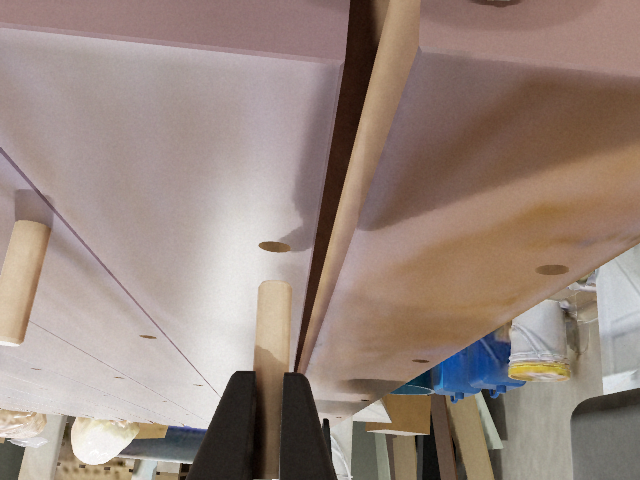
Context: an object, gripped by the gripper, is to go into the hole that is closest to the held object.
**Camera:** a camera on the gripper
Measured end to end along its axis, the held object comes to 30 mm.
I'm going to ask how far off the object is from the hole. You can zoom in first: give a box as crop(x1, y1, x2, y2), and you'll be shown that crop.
crop(130, 140, 430, 440)
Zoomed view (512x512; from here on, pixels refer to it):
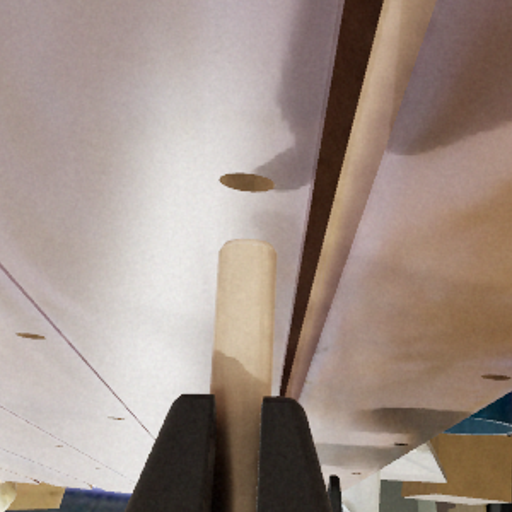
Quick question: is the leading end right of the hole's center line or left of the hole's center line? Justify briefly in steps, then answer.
Leading end at (248, 245), hole at (247, 182)
Gap along the axis ≈ 5.4 mm
Pushed straight in, it lands at (254, 193)
Its miss has a component of 8.4 px right
Scale that way ≈ 10.33 px/mm
Offset = 8.4 / 10.33 = 0.8 mm
=> right
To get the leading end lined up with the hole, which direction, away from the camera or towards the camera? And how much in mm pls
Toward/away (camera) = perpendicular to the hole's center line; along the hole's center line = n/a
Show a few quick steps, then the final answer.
Leading end at (248, 245), hole at (247, 182)
Gap along the axis ≈ 5.4 mm
Pushed straight in, it lands at (254, 193)
Its miss has a component of 9.6 px away from the camera
Scale that way ≈ 3.31 px/mm
Offset = 9.6 / 3.31 = 2.9 mm
=> 2.9 mm towards
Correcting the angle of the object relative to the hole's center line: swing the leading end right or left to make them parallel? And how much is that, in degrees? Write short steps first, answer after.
Leading end at (248, 245)
20 mm back along its center line: (237, 459)
If it were straight, that would be at (223, 458)
The difference has a component of 13.9 px right
At about 11.14 px/mm, that's 13.9 / 11.14 = 1.2 mm
Its back end leans asin(1.2 / 20) = 3° that way, so its leading end points left
=> 3° right
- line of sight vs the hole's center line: 71°
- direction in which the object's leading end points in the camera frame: [0.02, -0.93, 0.36]
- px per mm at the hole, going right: 10.5
